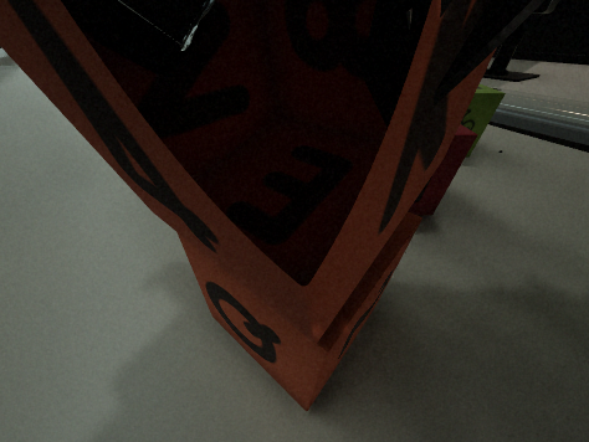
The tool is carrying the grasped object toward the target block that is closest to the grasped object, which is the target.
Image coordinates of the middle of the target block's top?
(301, 222)
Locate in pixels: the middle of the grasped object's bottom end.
(290, 187)
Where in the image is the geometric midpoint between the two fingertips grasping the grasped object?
(218, 64)
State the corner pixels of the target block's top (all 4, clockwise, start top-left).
(172, 228), (289, 164), (423, 216), (329, 355)
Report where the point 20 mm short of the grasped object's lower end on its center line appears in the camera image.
(275, 98)
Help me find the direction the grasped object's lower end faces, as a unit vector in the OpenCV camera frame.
[0.16, 0.57, 0.81]
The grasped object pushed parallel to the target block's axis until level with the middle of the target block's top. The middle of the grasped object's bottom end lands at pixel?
(289, 226)
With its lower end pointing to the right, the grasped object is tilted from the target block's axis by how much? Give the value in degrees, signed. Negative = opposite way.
8
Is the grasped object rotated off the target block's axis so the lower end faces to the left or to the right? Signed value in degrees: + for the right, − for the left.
8
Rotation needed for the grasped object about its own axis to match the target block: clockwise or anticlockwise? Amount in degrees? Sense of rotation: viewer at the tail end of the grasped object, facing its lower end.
0°
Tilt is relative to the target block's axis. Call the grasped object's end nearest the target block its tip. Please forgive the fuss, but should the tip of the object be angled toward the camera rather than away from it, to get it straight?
Yes
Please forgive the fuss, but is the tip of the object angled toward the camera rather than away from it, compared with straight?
No
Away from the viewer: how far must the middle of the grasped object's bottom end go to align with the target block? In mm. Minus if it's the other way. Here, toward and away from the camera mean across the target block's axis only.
1.8
